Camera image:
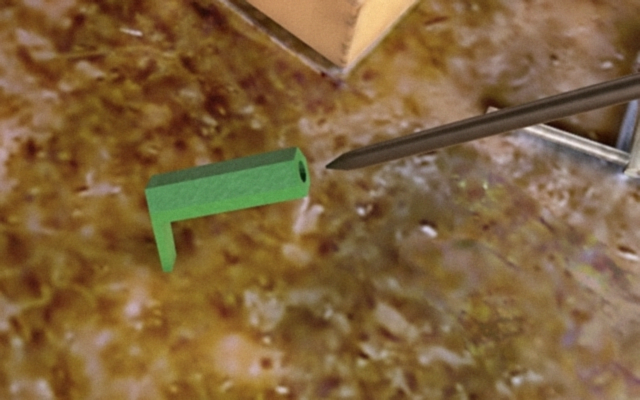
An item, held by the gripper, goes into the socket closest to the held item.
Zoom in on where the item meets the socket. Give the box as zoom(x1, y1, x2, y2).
zoom(250, 90, 410, 250)
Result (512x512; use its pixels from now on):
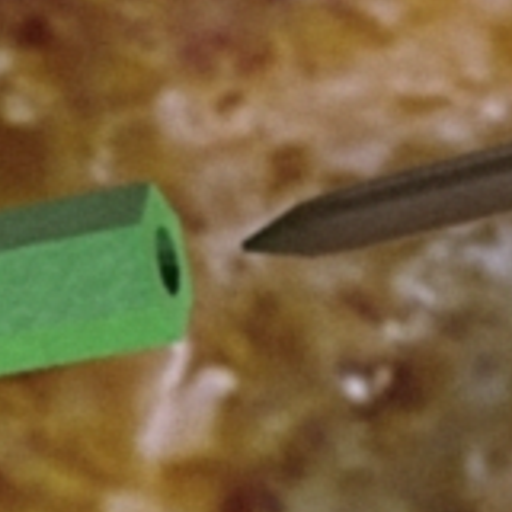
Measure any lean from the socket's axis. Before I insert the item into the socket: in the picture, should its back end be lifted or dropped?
Dropped
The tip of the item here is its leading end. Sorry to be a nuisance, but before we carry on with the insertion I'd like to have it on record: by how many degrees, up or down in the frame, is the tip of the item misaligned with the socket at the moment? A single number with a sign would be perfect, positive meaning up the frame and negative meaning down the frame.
-3°
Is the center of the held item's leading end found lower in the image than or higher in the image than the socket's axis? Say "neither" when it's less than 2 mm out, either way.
neither
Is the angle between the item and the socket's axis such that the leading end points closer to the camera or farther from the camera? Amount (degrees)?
21 degrees farther
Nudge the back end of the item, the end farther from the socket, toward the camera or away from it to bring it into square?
Away from it
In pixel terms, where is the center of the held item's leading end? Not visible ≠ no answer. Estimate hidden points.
[244, 246]
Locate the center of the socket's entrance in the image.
[167, 260]
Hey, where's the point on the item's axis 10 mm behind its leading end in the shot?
[337, 222]
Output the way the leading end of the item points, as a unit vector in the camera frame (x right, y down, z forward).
[-0.79, 0.18, 0.59]
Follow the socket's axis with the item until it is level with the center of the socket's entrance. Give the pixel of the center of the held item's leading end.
[167, 261]
